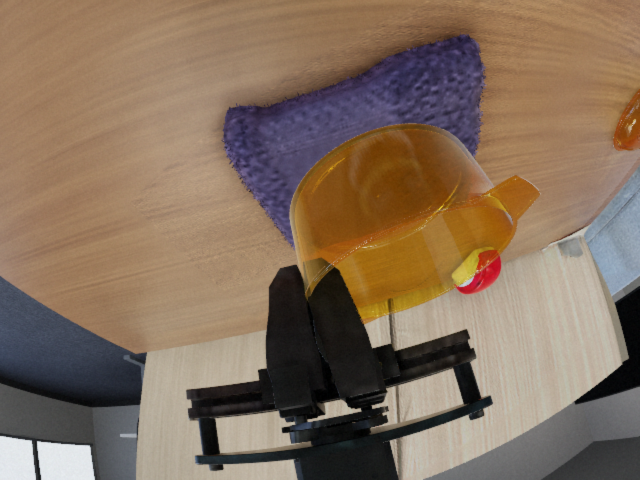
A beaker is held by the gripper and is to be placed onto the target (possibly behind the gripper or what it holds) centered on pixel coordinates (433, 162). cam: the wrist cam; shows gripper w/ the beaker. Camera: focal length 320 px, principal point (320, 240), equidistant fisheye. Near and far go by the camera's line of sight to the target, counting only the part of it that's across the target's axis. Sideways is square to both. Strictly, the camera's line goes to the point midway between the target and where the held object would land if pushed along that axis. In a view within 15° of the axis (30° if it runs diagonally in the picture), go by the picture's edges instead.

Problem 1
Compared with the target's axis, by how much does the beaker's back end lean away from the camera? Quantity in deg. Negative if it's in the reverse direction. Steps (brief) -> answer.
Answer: Leading end at (382, 196)
30 mm back along its center line: (408, 256)
If it were straight, that would be at (409, 255)
The difference has a component of 0.5 px away from the camera
At about 1.09 px/mm, that's 0.5 / 1.09 = 0.5 mm
Its back end leans asin(0.5 / 30) = 1° that way, so its leading end points towards the camera
Final answer: 1
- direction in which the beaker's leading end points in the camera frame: [-0.24, -0.83, 0.51]
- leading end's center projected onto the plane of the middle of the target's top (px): (376, 183)
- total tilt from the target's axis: 1°
